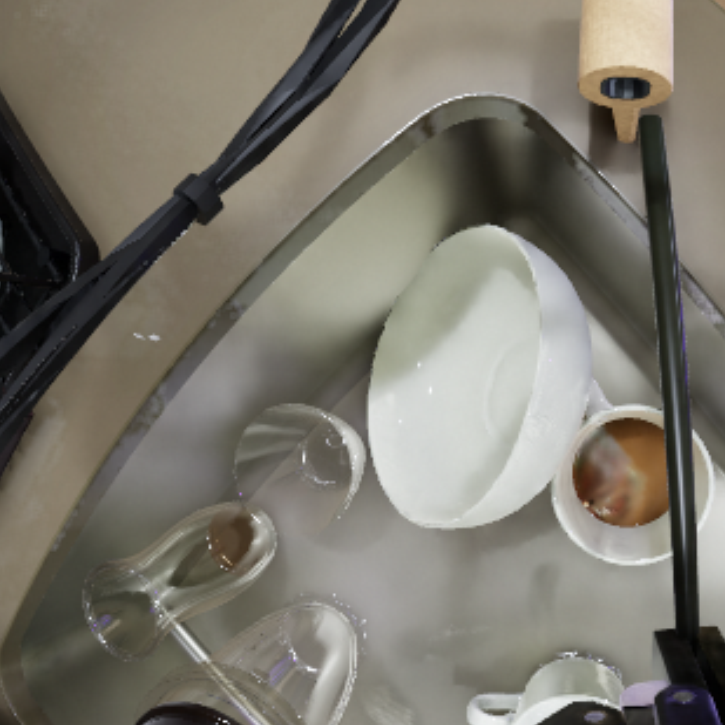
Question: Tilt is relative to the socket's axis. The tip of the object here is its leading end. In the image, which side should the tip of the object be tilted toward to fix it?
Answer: Right
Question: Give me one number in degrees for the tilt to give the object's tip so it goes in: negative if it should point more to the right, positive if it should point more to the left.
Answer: -5°
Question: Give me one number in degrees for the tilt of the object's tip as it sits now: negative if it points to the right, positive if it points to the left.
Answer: +5°
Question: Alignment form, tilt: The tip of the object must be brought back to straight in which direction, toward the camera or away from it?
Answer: The tip must be brought back 13° toward the camera.
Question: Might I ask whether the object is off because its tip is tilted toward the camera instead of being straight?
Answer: No
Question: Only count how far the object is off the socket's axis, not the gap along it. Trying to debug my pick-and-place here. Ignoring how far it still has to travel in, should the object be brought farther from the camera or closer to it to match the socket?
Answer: Closer
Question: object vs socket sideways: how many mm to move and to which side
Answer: 7.6 mm, left
